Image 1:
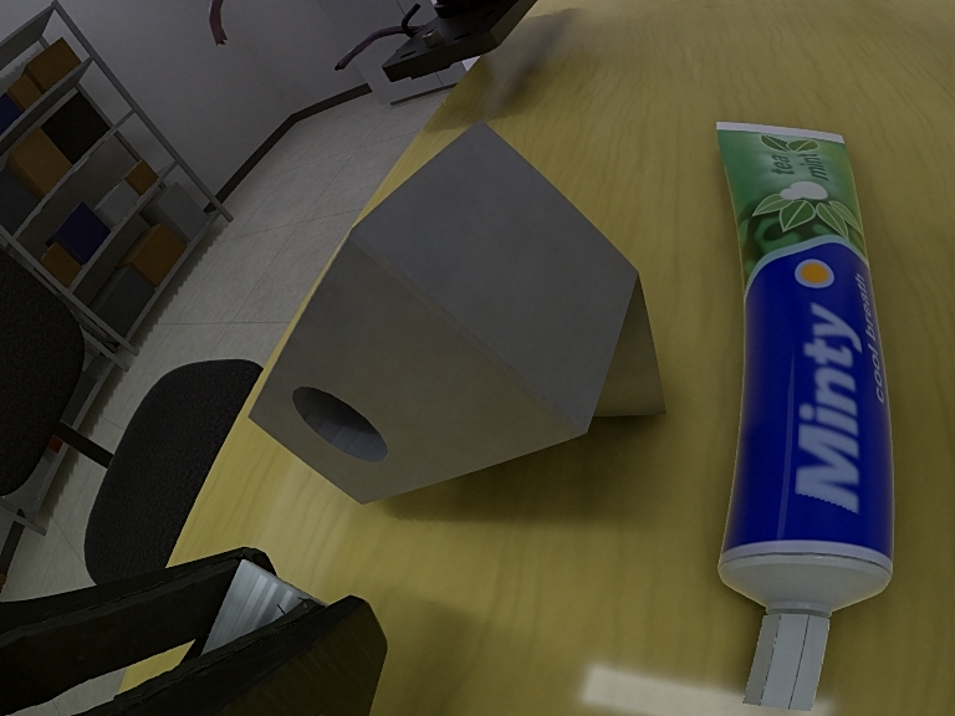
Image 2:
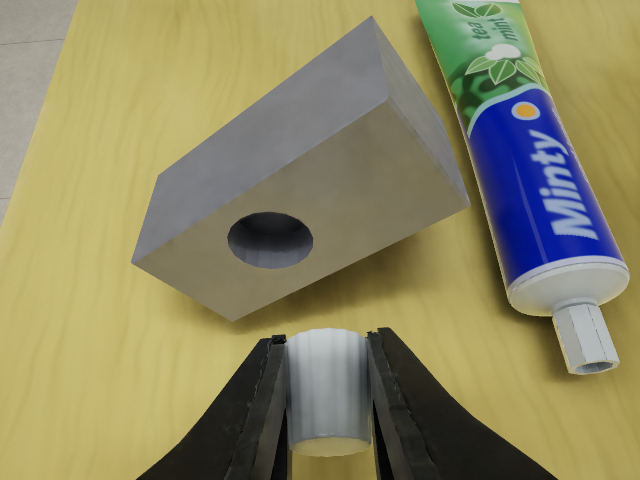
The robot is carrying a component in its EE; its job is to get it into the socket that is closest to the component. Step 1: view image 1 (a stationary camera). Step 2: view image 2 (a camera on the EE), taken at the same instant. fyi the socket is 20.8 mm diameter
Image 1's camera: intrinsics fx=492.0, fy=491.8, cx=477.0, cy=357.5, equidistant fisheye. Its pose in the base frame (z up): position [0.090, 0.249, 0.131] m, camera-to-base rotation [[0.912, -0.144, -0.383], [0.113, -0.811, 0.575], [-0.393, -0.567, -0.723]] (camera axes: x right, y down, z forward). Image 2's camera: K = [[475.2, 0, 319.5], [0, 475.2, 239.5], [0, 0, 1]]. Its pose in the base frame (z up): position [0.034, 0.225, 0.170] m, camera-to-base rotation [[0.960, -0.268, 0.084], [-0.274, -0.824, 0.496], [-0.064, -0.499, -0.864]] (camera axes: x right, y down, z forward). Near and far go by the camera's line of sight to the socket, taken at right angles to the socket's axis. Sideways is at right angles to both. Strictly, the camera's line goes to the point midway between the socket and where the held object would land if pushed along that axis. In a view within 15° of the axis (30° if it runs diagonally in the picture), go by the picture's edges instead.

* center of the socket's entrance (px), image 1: (338, 426)
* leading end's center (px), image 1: (296, 587)
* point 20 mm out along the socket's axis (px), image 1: (276, 516)
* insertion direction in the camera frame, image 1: [0.40, -0.69, 0.61]
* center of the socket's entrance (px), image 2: (270, 242)
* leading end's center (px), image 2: (325, 345)
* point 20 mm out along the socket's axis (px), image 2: (266, 311)
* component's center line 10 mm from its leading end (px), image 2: (327, 395)
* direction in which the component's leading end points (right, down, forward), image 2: [-0.03, -0.80, 0.60]
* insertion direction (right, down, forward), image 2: [-0.02, -0.74, 0.67]
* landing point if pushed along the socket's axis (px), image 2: (322, 238)
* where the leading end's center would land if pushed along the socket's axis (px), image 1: (390, 436)
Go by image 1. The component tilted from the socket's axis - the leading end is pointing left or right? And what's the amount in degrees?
4 deg left
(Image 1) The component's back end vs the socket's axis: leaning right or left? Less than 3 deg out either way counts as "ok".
right
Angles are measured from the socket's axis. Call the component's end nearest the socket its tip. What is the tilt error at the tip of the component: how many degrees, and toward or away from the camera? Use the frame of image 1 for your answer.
3° toward the camera
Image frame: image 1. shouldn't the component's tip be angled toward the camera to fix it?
no
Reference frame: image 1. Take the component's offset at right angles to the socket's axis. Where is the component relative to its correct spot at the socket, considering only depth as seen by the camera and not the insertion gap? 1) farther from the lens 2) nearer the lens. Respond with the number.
2
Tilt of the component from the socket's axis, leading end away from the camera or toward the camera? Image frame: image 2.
toward
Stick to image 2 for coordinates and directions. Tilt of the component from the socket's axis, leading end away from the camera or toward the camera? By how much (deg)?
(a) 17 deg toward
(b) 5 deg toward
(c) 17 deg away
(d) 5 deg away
b
